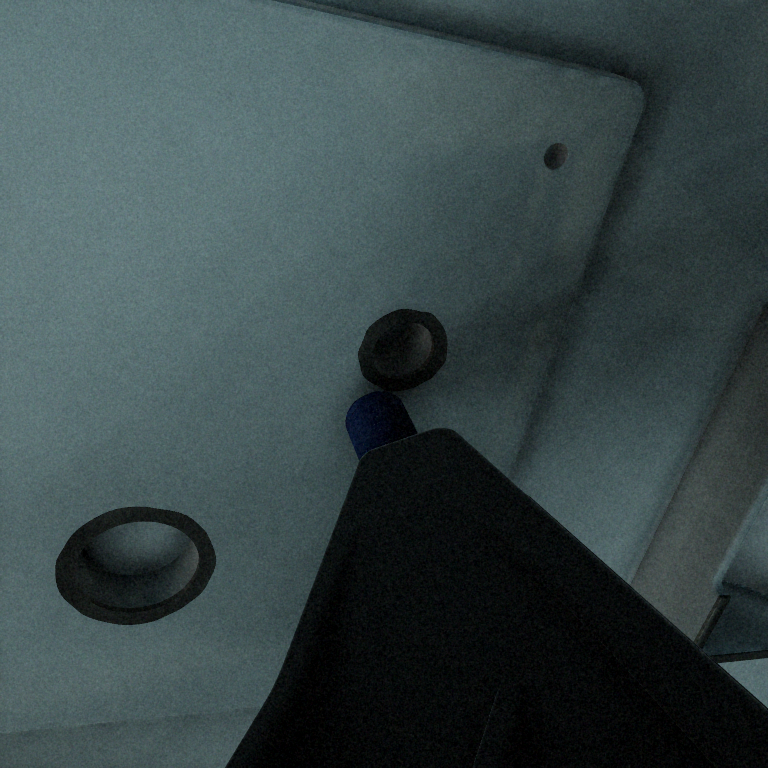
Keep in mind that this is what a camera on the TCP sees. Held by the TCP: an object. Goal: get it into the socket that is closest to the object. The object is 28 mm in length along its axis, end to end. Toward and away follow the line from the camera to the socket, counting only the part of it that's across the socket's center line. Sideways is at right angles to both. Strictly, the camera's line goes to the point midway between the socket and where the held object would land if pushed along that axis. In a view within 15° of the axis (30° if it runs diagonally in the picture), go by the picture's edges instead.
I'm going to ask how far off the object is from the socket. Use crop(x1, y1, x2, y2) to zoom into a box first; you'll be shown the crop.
crop(280, 270, 480, 470)
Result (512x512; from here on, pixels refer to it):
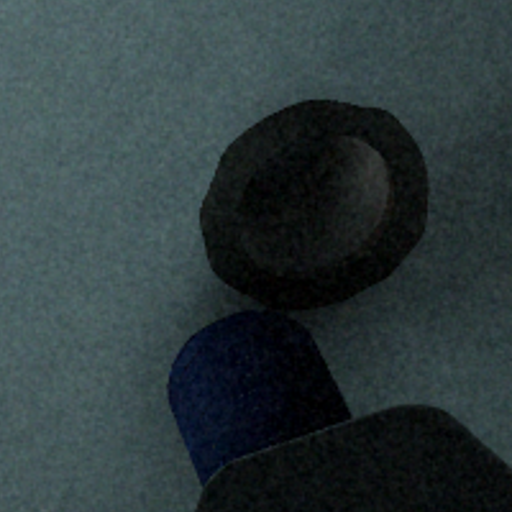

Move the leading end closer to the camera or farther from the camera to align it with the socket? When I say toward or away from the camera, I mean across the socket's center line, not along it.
Closer

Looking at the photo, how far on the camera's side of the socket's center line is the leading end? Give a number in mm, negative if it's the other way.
-3

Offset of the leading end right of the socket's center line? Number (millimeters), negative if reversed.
-8

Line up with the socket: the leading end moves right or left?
Right
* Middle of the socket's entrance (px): [316, 208]
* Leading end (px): [241, 371]
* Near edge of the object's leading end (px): [205, 315]
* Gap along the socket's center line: 5 mm
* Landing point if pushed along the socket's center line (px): [214, 321]
